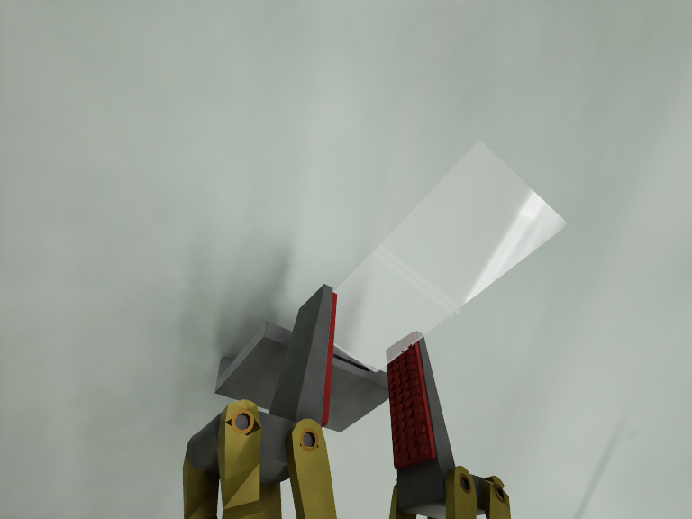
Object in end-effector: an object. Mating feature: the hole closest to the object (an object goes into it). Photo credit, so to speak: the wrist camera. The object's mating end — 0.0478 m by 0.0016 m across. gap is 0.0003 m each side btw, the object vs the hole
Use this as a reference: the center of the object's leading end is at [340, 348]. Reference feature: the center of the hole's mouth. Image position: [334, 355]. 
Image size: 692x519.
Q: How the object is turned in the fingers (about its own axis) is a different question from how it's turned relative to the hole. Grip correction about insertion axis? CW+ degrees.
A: -12°
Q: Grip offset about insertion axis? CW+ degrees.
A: +12°
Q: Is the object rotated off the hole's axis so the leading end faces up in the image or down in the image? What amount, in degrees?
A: 0°
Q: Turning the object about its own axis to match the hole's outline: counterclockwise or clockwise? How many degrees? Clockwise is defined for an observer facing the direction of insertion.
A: counterclockwise, 12°
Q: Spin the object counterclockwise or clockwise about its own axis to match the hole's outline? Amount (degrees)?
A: counterclockwise, 12°
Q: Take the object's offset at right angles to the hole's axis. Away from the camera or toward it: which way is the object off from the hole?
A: toward
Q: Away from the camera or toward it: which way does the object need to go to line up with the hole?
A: away
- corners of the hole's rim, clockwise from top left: [295, 337], [369, 369], [369, 372], [295, 340]
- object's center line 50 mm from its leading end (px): [407, 288]
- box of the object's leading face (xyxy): [302, 322, 376, 373]
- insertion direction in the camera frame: [-0.60, 0.66, 0.45]
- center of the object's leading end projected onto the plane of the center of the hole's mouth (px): [332, 356]
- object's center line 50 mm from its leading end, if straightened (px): [407, 288]
